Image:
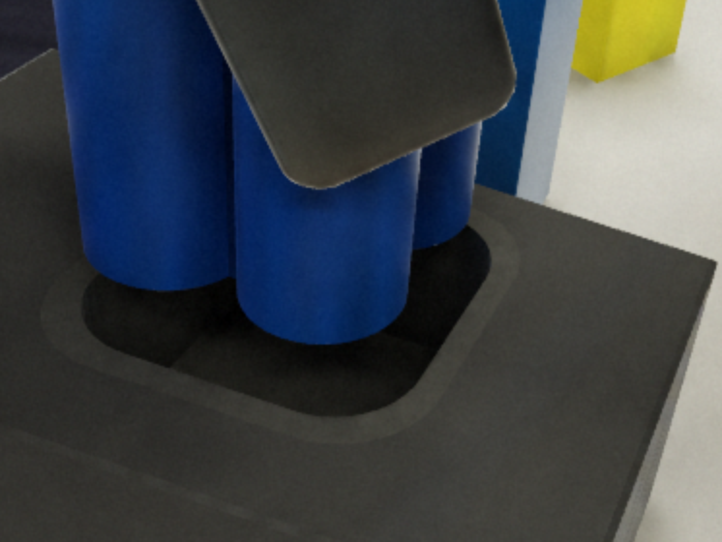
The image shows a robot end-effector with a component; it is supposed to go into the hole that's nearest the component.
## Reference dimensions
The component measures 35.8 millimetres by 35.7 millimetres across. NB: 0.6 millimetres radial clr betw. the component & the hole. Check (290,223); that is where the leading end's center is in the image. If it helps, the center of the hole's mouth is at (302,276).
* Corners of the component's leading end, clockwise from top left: (45,261), (235,109), (491,193), (361,368)
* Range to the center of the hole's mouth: 13.5 cm
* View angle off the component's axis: 52 deg
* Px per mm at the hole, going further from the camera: 5.7
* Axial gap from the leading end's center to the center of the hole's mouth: 2.1 mm
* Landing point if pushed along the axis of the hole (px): (290,237)
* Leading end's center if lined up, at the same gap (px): (302,262)
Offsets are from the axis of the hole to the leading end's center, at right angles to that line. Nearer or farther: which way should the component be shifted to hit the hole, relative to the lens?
Nearer
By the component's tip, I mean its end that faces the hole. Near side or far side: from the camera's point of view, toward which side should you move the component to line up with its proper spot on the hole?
Near side
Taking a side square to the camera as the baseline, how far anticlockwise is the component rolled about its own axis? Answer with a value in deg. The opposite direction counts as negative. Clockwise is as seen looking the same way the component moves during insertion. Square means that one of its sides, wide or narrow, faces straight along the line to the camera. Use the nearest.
-29
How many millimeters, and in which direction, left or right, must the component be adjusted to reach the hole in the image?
1.2 mm, right
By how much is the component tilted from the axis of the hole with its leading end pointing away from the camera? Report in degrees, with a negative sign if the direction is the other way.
0
